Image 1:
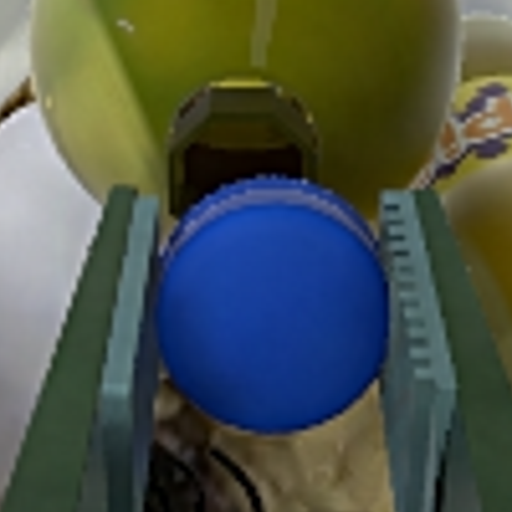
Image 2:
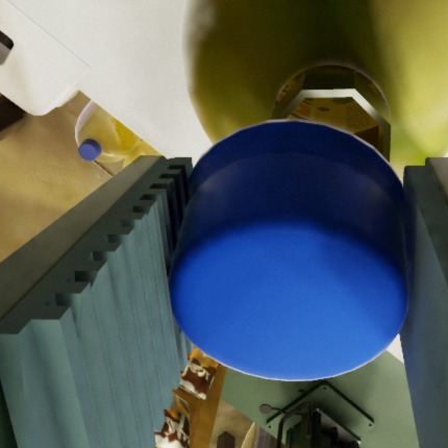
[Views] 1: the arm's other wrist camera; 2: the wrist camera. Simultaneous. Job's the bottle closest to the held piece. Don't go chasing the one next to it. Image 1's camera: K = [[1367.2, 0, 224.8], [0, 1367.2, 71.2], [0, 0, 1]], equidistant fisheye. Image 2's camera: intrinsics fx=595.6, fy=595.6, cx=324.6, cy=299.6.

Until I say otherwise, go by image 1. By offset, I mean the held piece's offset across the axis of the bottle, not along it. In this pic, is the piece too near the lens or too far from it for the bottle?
Too far
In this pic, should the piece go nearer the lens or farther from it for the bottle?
Nearer
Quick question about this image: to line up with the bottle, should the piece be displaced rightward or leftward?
It should be displaced leftward.
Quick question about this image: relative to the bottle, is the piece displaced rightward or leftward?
It's displaced rightward.
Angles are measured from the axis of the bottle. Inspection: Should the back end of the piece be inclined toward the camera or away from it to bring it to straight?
The back end should be inclined 13° away from the camera.
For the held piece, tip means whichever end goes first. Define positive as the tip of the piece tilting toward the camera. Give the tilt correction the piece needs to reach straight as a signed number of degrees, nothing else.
13
